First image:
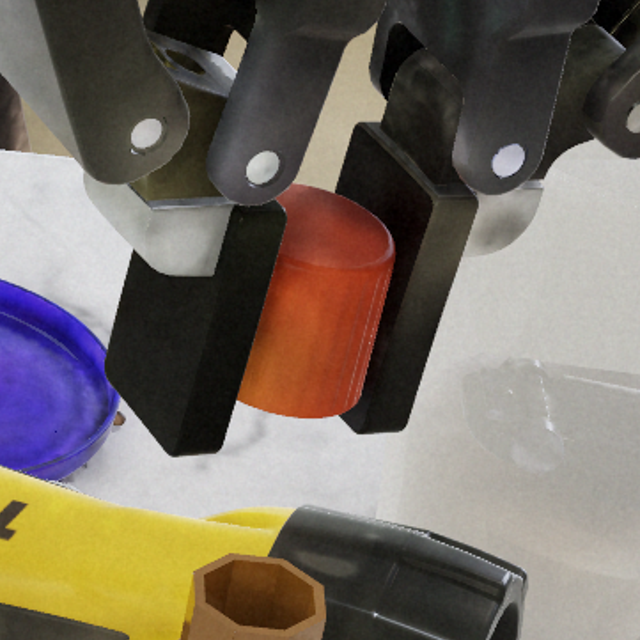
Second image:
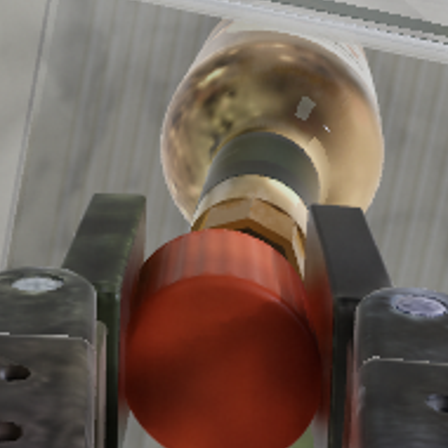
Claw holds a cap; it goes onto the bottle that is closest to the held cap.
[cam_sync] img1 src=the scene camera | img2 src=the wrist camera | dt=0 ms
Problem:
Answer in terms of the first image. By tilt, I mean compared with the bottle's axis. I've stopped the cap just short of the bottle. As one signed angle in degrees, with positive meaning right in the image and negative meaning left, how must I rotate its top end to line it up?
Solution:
-6°
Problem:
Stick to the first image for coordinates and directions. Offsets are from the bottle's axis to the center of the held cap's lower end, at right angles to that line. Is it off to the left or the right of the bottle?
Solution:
left
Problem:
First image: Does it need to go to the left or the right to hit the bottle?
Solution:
right
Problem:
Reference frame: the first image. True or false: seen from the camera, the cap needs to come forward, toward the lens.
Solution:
True
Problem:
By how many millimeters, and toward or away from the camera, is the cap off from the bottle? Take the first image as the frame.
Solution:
4.5 mm away from the camera.
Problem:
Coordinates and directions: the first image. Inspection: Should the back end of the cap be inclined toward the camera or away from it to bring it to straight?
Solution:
The back end should be inclined 2° toward the camera.
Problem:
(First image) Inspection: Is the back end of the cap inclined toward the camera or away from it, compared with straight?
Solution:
The back end is inclined 2° away from the camera.
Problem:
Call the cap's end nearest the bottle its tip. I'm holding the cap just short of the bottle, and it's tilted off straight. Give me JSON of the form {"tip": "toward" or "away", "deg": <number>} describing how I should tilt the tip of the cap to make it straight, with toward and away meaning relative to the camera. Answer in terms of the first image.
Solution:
{"tip": "away", "deg": 2}
